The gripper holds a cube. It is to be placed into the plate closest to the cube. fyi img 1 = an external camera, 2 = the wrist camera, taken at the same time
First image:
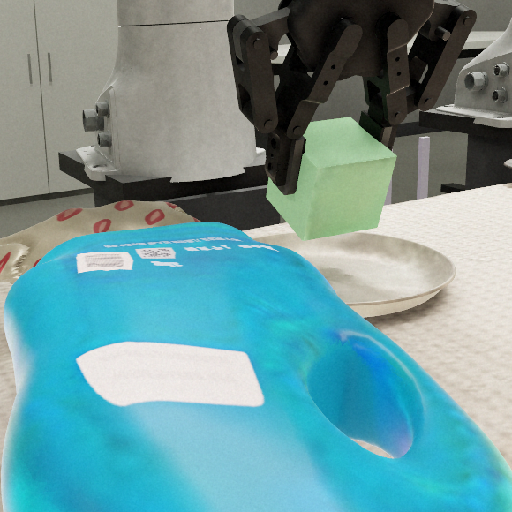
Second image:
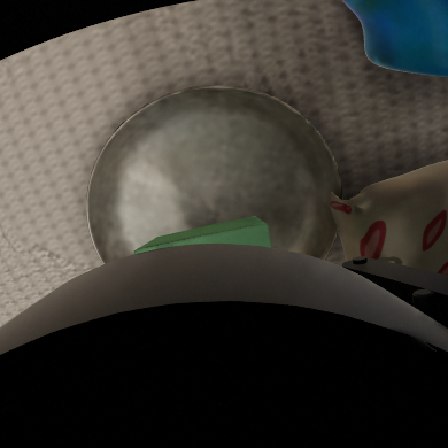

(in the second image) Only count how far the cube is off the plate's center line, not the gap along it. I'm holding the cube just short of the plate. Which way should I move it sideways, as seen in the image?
Right.
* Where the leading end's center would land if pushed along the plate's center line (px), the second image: (213, 249)
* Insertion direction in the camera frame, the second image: [-0.13, -0.61, 0.79]
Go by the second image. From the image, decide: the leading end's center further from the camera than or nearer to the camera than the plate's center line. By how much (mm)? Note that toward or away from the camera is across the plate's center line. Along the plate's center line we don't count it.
Further, 18.8 mm
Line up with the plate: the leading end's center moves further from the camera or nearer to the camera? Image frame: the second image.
Nearer
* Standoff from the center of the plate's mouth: 25.3 mm
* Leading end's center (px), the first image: (320, 212)
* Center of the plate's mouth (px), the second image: (215, 218)
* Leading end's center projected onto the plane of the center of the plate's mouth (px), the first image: (320, 252)
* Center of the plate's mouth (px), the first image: (328, 261)
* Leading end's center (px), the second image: (215, 274)
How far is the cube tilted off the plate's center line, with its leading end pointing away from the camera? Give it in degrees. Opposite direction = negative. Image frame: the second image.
20
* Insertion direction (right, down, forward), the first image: [0.05, 0.97, 0.25]
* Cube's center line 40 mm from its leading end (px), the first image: (331, 154)
